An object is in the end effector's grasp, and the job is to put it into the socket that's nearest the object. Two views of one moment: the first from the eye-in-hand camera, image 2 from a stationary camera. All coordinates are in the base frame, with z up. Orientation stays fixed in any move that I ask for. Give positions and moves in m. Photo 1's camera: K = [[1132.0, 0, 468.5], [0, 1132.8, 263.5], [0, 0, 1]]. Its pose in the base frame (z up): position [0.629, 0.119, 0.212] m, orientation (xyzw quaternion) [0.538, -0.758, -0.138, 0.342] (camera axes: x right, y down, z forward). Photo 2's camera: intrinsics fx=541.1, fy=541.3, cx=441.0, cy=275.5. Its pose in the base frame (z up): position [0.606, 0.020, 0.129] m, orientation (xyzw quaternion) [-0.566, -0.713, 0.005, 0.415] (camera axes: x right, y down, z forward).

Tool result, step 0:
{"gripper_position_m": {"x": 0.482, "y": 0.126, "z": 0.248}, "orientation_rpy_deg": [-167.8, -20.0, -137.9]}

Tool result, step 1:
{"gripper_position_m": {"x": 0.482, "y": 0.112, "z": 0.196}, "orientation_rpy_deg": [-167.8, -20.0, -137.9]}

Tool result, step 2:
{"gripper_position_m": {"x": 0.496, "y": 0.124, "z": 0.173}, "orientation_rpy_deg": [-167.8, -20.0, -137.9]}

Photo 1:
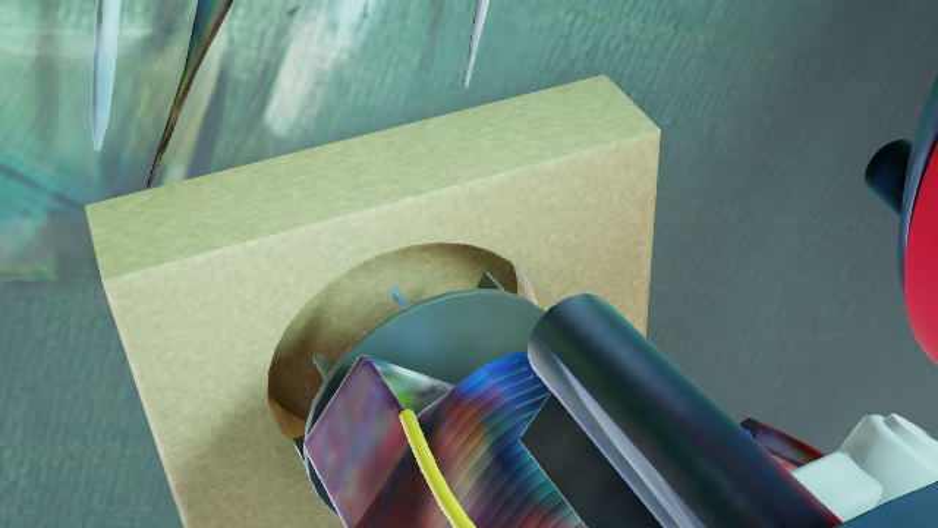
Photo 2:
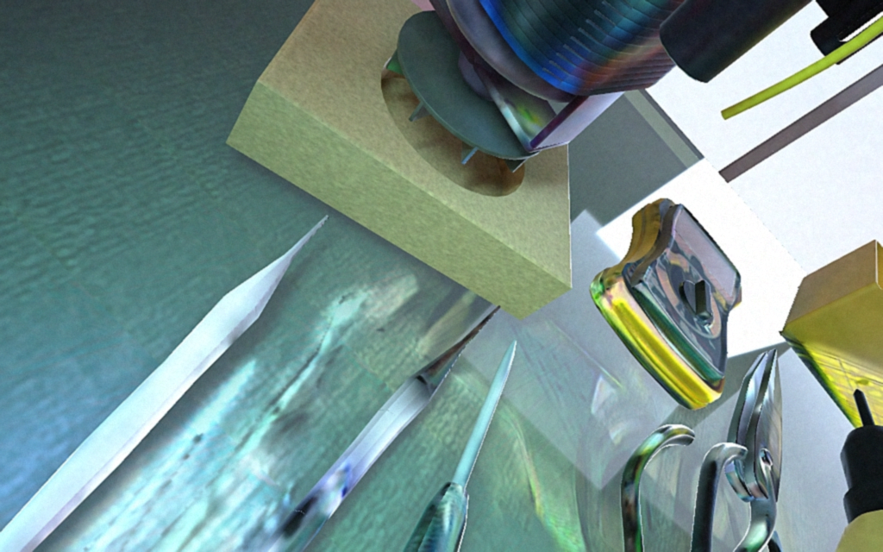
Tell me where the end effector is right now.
{"x": 0.496, "y": 0.124, "z": 0.173}
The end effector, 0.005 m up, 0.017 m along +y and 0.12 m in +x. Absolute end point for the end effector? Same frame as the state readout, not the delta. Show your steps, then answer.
Now at {"x": 0.496, "y": 0.124, "z": 0.173}
Move by {"x": 0.120, "y": 0.017, "z": 0.005}
x: 0.496 + 0.120 = 0.616
y: 0.124 + 0.017 = 0.141
z: 0.173 + 0.005 = 0.178
Answer: {"x": 0.616, "y": 0.141, "z": 0.178}
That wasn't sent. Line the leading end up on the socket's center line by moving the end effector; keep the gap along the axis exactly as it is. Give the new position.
{"x": 0.502, "y": 0.125, "z": 0.173}
